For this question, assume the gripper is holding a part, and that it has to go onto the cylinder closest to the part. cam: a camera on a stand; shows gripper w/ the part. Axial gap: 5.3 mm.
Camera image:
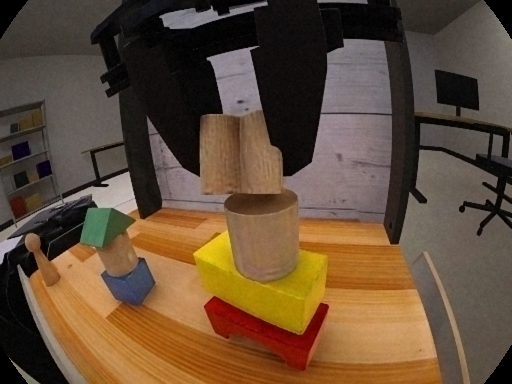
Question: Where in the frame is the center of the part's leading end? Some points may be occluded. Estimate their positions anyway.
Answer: [245, 191]

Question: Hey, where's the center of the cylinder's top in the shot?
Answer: [260, 198]

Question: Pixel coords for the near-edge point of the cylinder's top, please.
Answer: [263, 214]

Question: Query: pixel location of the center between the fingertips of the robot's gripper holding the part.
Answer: [250, 156]

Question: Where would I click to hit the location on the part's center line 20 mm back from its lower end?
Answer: [244, 134]

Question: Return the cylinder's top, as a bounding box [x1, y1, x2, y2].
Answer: [223, 186, 298, 215]

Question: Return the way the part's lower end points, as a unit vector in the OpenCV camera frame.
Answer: [0.03, 1.00, 0.06]

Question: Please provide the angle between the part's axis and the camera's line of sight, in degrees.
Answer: 87 deg

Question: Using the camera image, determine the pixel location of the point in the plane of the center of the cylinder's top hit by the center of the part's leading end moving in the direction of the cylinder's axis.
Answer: [247, 206]

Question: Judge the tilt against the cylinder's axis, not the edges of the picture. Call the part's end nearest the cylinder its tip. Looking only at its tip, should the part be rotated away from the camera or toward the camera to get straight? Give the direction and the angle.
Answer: Away from the camera, 16°

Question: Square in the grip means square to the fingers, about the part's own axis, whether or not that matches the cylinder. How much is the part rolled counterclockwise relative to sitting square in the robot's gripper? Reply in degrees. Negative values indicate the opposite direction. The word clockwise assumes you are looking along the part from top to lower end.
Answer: +10

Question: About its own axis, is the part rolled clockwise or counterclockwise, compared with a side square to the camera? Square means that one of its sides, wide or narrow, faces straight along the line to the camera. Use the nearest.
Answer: Clockwise

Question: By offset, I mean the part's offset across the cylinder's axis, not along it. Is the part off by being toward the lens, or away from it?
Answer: Toward the lens, 6 mm.

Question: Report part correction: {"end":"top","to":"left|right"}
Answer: {"end":"top","to":"left"}

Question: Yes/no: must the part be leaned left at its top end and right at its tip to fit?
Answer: yes
